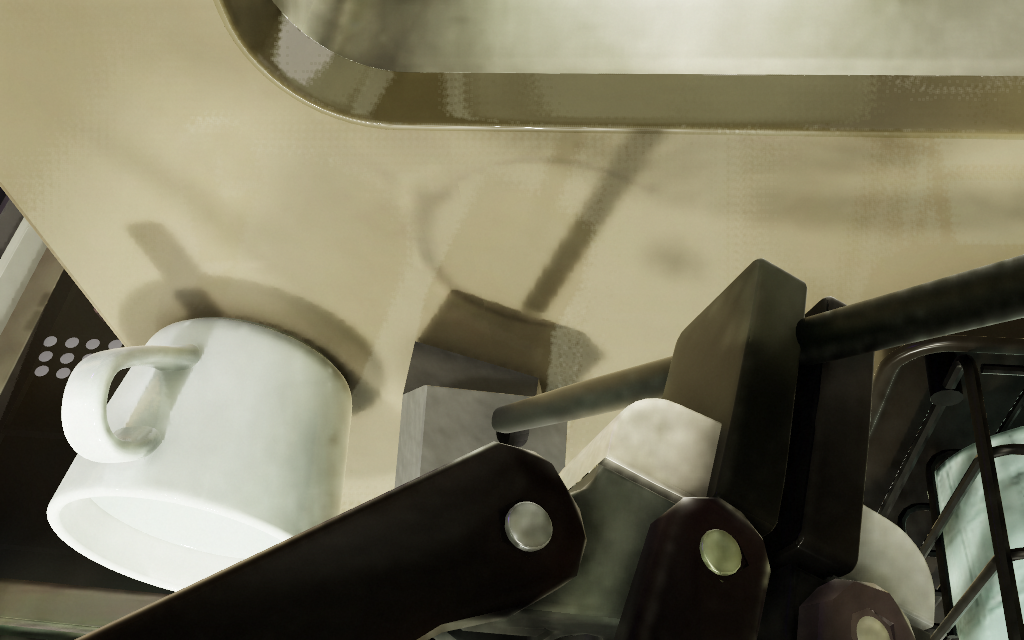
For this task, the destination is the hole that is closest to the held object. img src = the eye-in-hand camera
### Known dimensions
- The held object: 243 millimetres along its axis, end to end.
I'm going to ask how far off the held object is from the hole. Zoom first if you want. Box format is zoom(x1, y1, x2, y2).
zoom(430, 370, 530, 470)
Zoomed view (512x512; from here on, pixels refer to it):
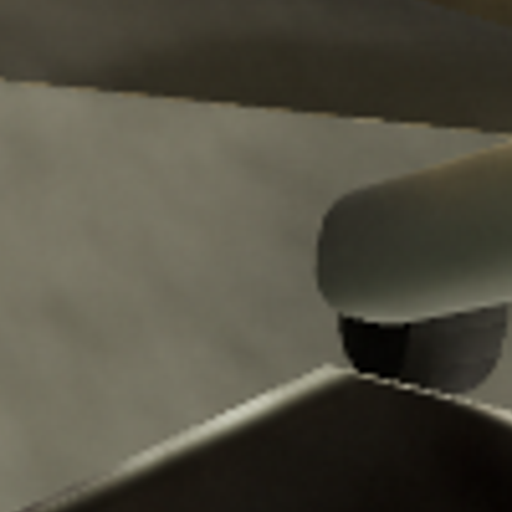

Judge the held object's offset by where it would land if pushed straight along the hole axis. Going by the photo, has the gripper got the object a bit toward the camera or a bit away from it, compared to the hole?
A bit toward the camera, 3.3 mm.

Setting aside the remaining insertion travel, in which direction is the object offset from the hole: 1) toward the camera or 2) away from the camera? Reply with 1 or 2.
1

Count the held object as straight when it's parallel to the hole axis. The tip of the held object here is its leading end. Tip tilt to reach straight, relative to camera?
6° toward the camera.

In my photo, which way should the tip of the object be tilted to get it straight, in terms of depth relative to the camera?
Toward the camera
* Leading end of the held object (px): (375, 257)
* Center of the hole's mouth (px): (424, 306)
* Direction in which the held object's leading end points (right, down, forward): [-0.23, 0.16, 0.96]
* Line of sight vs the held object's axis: 13 degrees
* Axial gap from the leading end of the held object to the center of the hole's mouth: 2.7 mm
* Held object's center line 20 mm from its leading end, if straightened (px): (492, 232)
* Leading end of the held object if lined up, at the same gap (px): (439, 304)
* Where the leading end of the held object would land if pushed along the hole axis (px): (361, 261)
